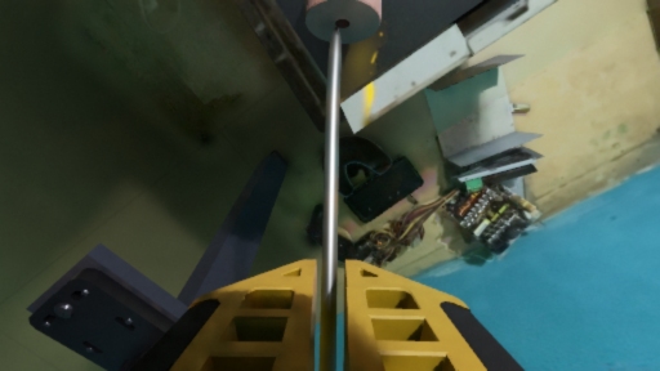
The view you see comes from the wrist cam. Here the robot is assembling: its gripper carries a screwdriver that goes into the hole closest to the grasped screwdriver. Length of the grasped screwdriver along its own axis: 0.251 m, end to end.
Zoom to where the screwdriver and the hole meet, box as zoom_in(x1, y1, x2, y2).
zoom_in(270, 0, 400, 130)
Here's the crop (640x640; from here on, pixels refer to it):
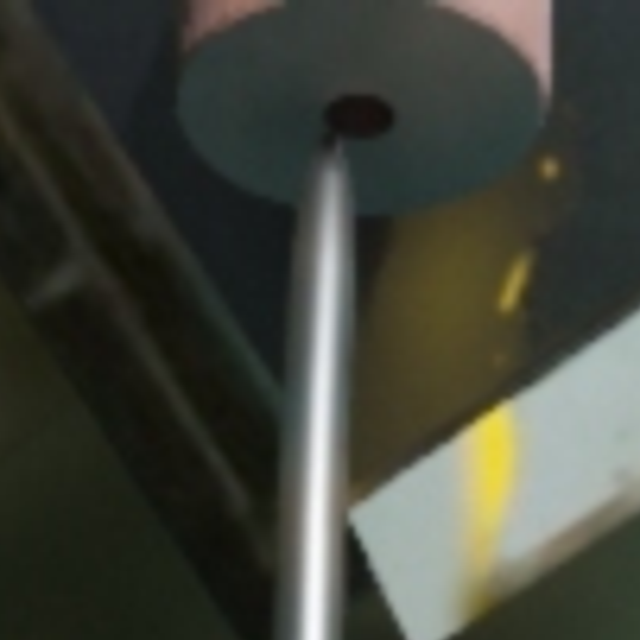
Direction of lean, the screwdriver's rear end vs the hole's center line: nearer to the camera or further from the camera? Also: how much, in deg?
nearer, 12°
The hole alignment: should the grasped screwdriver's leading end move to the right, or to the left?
right
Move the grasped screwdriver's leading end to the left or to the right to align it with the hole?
right
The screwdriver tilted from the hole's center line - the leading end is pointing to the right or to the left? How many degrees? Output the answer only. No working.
left, 1°
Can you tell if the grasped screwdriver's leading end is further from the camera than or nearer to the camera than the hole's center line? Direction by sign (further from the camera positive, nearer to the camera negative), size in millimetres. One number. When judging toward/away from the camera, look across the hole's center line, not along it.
-1.6
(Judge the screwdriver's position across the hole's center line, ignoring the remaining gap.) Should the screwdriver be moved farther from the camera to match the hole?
Yes
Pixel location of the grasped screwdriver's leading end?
[328, 138]
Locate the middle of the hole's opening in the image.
[359, 117]
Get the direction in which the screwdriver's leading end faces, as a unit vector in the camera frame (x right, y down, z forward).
[0.03, -0.96, 0.28]
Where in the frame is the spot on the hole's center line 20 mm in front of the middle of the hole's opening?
[349, 358]
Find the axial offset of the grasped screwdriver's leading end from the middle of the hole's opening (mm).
2.8 mm
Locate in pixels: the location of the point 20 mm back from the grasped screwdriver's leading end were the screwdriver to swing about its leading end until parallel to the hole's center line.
[318, 383]
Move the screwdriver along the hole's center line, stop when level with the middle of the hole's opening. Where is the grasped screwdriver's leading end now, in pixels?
[330, 104]
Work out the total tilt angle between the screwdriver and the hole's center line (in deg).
12°
